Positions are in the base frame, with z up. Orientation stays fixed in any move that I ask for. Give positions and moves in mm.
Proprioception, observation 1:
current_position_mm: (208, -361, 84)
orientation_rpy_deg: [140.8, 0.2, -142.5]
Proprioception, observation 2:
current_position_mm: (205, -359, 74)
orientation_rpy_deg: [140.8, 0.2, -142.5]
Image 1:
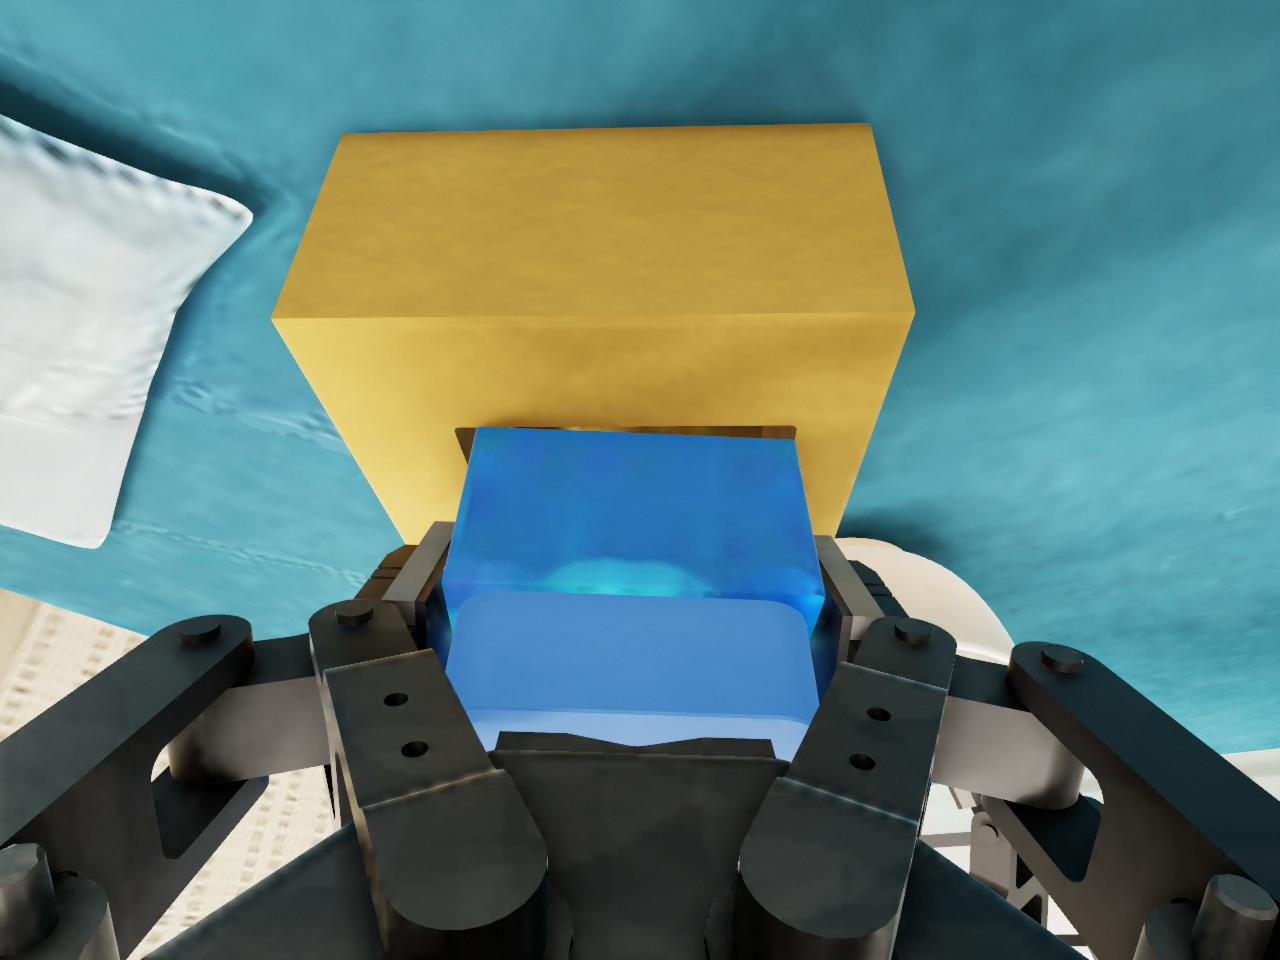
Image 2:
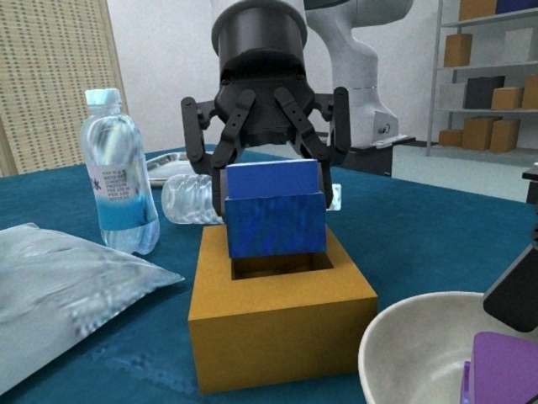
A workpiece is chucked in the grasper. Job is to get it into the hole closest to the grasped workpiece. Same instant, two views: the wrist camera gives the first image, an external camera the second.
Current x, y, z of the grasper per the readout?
(205, -359, 74)

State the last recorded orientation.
[140.8, 0.2, -142.5]
